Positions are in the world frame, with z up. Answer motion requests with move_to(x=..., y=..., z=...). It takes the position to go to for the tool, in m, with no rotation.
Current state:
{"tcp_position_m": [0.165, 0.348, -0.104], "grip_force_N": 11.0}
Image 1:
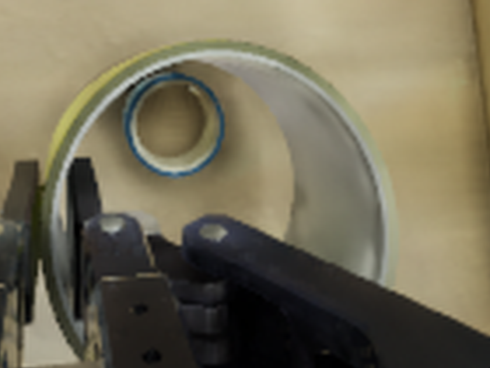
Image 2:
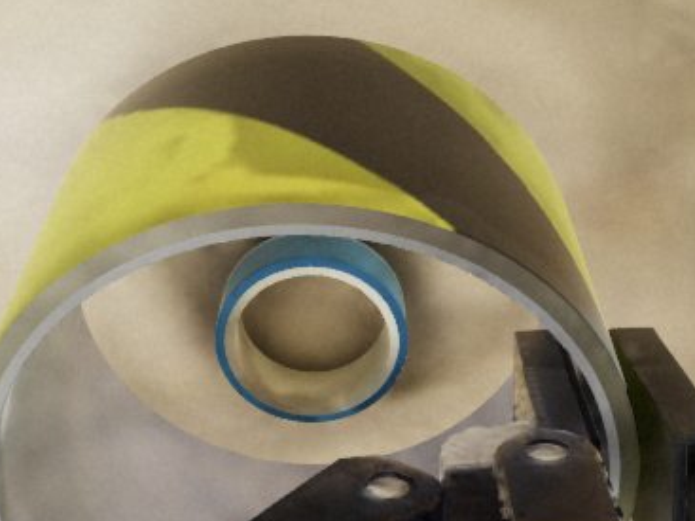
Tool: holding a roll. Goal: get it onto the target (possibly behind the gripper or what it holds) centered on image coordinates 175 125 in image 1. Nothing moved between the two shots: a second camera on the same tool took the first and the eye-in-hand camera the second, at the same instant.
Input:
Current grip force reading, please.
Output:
11.0 N

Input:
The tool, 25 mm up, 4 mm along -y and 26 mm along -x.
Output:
move_to(x=0.139, y=0.344, z=-0.079)
